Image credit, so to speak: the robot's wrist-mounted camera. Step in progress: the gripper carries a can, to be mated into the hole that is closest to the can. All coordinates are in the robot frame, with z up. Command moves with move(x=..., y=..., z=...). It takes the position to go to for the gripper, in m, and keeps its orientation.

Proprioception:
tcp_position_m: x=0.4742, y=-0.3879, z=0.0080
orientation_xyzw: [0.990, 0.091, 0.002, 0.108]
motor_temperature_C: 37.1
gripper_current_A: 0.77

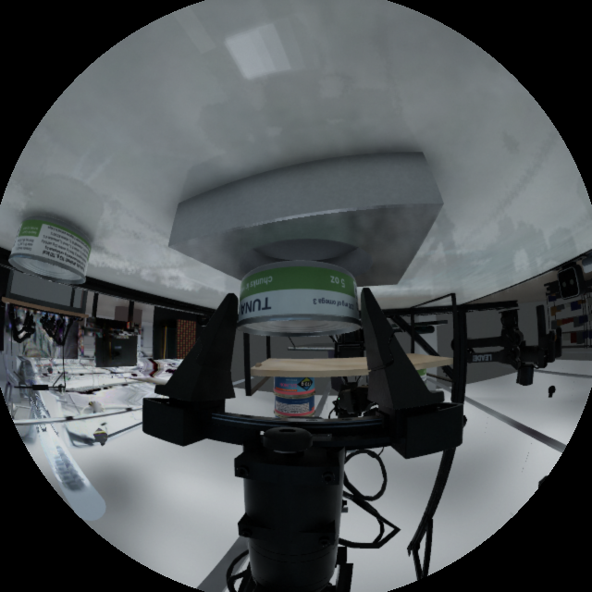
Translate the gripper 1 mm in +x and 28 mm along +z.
move(x=0.4752, y=-0.3879, z=0.0360)
